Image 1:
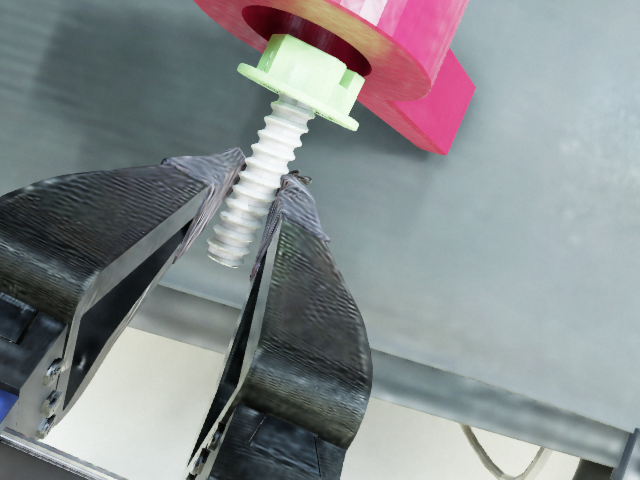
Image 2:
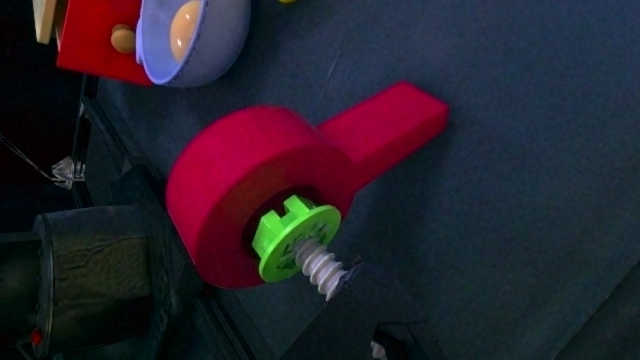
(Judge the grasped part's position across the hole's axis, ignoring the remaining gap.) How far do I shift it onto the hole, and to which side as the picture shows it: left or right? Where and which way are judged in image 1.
4.1 mm to the left
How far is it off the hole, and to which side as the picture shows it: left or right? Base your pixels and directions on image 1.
4.1 mm to the right
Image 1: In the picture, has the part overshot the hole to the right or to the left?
It has overshot to the right.
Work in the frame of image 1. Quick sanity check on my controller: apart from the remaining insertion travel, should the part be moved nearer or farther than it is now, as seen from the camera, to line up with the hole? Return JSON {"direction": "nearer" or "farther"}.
{"direction": "farther"}
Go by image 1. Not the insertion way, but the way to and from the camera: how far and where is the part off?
6.4 mm too close to the camera
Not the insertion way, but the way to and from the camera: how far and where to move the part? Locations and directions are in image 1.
6.4 mm farther from the camera
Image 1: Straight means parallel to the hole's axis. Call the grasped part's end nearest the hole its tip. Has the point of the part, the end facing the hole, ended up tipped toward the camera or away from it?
Toward the camera
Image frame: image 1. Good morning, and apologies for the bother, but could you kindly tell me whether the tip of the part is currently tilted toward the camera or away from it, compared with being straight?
Toward
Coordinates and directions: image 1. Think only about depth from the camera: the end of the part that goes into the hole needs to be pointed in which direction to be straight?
Away from the camera
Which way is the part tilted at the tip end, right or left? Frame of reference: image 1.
Right
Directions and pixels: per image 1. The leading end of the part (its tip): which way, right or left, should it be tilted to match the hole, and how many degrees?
Left, 3°
